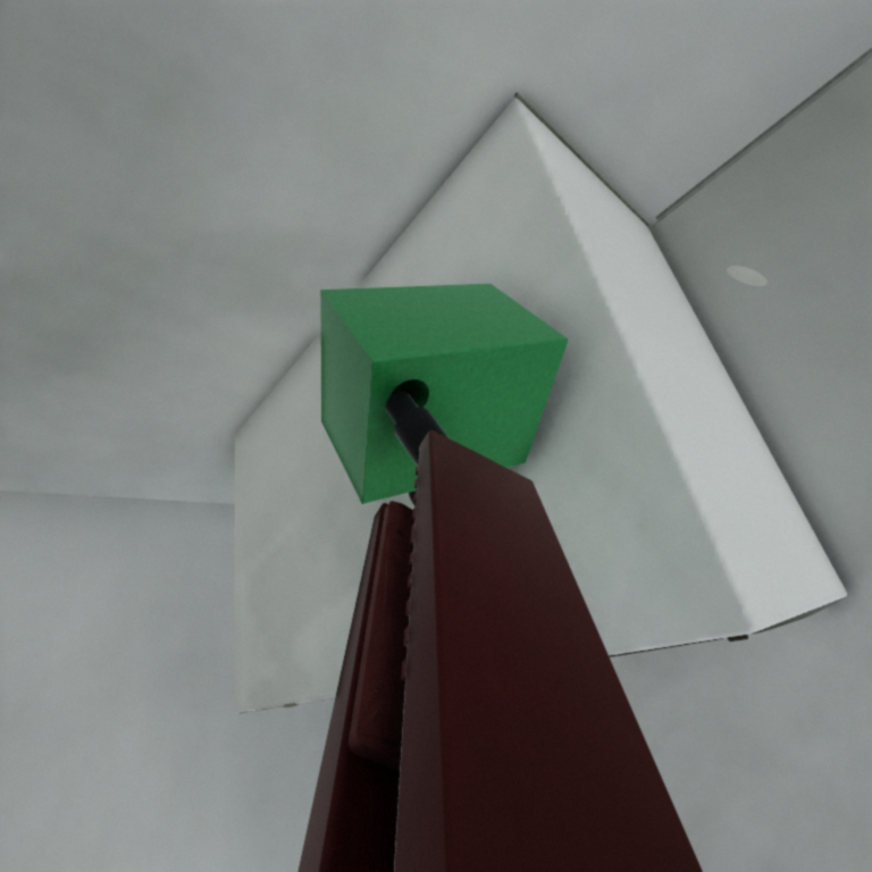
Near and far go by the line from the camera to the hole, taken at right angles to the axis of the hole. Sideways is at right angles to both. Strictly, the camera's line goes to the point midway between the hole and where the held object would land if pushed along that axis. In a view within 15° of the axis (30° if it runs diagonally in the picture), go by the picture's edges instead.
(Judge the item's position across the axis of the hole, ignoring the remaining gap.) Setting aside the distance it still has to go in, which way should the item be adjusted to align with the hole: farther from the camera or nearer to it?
Farther
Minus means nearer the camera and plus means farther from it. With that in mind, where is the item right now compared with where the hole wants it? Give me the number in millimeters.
-2.7 mm
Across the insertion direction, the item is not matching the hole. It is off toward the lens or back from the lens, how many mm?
Toward the lens, 2.7 mm.
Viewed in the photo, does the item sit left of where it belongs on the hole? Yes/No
Yes
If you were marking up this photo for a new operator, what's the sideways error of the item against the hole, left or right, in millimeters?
Left, 2.9 mm
